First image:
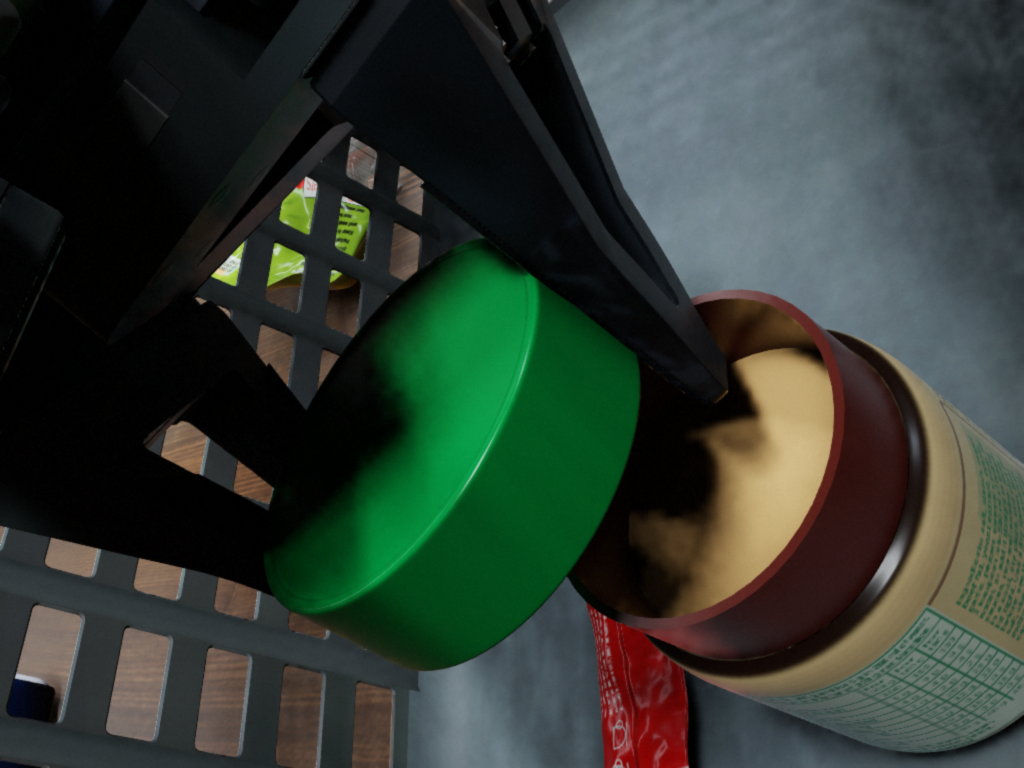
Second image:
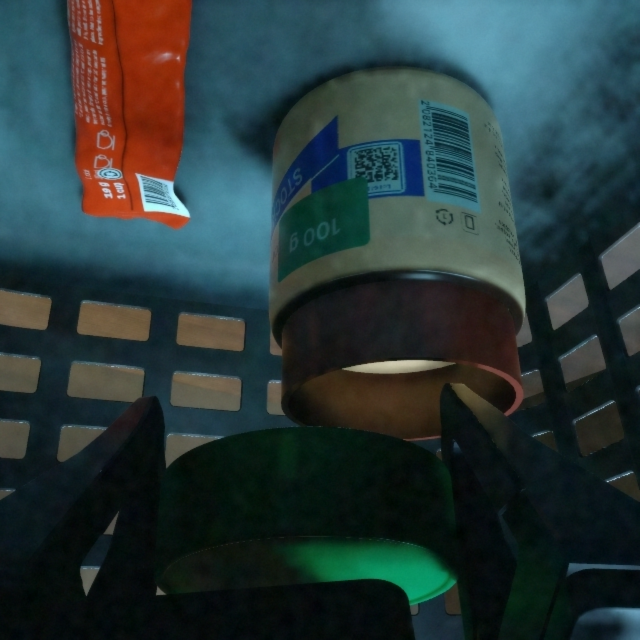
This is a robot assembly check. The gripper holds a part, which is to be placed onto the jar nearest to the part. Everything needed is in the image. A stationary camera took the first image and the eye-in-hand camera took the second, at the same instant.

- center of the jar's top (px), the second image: [400, 405]
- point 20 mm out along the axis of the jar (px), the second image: [405, 486]
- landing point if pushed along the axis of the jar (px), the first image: [578, 517]
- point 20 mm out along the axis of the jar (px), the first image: [599, 402]
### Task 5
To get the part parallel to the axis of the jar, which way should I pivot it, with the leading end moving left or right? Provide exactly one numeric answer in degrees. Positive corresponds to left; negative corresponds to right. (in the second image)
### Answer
-1
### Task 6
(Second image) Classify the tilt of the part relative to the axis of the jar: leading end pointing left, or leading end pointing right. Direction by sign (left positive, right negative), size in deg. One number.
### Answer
1
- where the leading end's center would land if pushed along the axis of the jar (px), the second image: [307, 401]
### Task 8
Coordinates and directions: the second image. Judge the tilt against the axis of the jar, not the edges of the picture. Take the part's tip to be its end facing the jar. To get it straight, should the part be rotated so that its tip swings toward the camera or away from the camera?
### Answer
Toward the camera
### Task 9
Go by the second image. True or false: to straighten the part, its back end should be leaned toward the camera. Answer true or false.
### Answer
false
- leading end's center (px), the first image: [488, 474]
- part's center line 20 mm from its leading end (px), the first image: [392, 415]
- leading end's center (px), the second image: [306, 489]
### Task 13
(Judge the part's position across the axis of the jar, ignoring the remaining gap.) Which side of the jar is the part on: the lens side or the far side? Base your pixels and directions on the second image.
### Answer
the lens side
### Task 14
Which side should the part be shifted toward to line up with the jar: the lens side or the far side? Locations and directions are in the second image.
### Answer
the far side
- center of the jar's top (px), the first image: [680, 450]
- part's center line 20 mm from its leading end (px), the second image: [307, 578]
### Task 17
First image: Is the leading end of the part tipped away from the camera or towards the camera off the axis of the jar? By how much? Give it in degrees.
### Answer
towards, 6°
